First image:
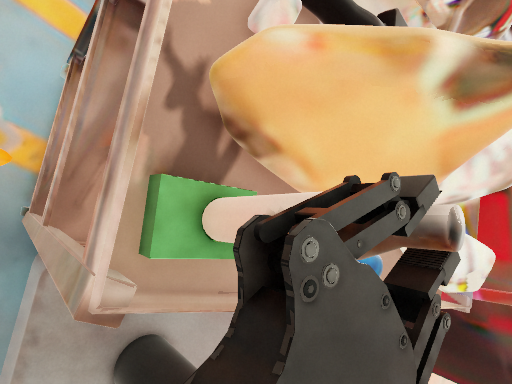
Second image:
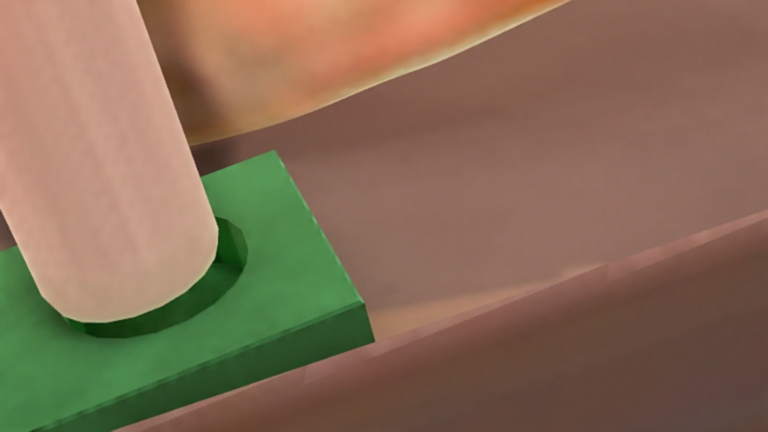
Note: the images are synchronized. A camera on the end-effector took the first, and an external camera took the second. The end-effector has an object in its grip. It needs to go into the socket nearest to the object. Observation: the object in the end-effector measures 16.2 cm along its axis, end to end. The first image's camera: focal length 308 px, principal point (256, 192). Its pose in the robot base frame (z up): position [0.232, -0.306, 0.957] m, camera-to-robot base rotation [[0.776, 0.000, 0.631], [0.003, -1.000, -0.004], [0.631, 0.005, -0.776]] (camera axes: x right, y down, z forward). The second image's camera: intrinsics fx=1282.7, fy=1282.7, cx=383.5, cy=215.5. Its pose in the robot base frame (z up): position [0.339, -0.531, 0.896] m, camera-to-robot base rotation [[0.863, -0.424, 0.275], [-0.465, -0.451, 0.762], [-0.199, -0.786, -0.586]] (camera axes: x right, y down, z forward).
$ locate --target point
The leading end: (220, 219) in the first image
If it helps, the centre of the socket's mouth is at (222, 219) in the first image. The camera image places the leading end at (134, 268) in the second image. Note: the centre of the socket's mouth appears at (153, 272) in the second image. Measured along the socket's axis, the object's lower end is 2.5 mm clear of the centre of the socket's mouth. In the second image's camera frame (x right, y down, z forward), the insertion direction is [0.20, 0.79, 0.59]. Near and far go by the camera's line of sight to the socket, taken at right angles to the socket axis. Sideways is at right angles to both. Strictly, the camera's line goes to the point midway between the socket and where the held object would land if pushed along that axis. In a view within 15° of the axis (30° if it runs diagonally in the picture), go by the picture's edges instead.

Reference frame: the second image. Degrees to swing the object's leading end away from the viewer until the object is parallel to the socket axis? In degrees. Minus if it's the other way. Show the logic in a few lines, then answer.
If it were straight, the object would be seen about 55° from end-on
It's seen about 58° from end-on
Its back end leans 58 - 55 = 3° away from the viewer, so its leading end points toward the viewer
=> 3
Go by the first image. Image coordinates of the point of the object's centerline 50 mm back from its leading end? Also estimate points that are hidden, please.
(262, 221)
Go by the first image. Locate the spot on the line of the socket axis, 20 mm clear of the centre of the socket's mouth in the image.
(237, 221)
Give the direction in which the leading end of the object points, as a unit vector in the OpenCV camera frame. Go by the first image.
[-0.63, 0.05, 0.77]
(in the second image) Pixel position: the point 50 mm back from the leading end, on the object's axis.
(37, 34)
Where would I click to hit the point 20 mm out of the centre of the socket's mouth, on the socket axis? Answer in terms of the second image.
(120, 189)
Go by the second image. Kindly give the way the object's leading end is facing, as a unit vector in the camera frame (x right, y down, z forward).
[0.22, 0.81, 0.54]
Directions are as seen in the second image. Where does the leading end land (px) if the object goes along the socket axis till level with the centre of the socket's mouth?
(138, 278)
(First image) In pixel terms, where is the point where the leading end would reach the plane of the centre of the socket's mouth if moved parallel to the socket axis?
(219, 219)
